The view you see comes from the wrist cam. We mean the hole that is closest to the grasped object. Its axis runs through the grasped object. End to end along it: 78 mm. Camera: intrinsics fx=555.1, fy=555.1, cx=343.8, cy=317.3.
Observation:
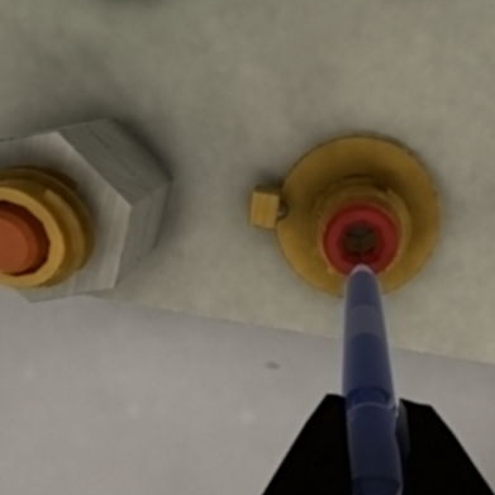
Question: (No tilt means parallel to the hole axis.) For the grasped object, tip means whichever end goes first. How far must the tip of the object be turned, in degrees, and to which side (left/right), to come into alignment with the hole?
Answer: 2 degrees, left

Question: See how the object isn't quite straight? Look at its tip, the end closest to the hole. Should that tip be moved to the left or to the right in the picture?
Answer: Left

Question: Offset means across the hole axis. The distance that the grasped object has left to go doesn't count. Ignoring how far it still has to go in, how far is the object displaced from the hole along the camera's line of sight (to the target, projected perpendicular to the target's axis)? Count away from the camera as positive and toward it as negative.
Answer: +5.4 mm

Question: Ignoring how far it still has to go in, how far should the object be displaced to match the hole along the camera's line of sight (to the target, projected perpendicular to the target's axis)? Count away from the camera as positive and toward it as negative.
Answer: -5.4 mm

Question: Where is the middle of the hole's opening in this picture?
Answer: (361, 243)

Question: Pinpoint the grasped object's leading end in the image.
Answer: (361, 271)

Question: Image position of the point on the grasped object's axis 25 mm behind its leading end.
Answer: (363, 314)

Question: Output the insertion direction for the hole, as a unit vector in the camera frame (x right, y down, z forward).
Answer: [-0.02, -0.41, 0.91]

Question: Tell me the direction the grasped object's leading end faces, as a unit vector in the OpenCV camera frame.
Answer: [0.01, -0.41, 0.91]

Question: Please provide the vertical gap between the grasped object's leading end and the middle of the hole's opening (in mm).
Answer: 3.8

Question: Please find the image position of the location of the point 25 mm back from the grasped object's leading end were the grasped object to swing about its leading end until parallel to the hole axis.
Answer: (367, 314)

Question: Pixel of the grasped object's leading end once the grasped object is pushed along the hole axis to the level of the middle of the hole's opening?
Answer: (360, 265)

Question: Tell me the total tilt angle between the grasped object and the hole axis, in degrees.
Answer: 2
